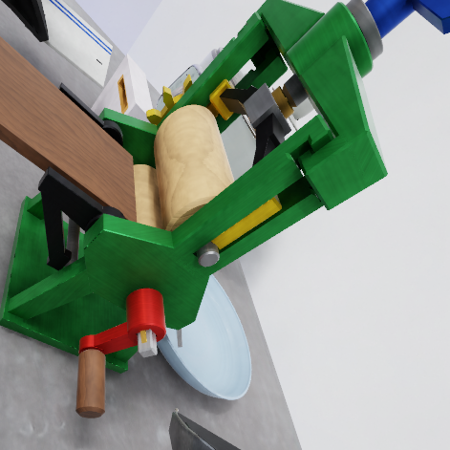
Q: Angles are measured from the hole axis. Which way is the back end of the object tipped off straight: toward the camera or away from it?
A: The back end is tipped away from the camera.
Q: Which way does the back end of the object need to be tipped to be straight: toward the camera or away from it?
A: The back end needs to be tipped toward the camera.
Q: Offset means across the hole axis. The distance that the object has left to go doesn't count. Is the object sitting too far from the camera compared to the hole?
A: Yes
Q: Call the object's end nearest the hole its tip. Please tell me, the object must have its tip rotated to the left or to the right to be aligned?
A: To the left.
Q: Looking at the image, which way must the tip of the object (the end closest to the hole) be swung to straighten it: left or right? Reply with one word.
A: left
